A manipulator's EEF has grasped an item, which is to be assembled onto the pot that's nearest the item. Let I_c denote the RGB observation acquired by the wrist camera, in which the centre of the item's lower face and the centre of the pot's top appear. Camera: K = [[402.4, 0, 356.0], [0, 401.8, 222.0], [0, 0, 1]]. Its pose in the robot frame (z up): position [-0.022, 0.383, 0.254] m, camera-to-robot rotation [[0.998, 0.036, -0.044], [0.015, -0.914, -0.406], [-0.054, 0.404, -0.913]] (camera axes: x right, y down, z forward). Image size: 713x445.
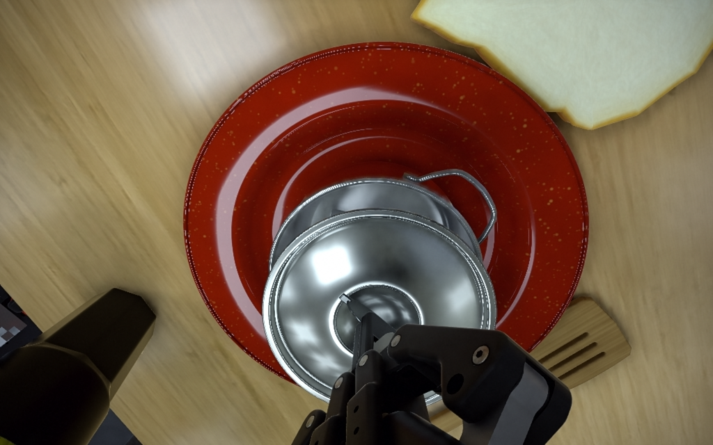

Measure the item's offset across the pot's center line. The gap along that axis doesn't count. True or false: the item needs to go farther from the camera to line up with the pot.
False
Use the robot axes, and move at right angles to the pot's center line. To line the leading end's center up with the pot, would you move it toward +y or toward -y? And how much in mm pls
10.5 mm +y
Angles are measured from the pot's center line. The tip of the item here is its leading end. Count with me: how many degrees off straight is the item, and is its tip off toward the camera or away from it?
6 degrees, away from the camera.
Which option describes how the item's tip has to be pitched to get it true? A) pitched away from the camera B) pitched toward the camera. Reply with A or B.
B
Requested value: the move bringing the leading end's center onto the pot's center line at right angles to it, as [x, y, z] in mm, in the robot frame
[-2.3, 10.5, 0.0]
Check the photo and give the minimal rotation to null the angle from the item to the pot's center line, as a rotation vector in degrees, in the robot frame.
[6, 0, 0]
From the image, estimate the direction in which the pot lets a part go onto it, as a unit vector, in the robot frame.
[0.00, 0.00, -1.00]
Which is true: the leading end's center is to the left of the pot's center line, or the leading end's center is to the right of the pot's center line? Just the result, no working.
Right
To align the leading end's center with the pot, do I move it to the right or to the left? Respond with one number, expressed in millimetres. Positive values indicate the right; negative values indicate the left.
-2.1
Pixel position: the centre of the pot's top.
(374, 281)
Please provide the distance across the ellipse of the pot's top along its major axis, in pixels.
216
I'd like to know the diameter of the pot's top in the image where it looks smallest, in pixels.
184
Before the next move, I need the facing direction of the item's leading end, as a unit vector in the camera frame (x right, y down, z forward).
[0.05, -0.31, 0.95]
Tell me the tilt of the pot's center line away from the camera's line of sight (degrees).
32
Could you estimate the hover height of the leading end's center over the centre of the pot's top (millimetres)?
16.5
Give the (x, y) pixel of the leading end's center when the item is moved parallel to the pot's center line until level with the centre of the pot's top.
(377, 297)
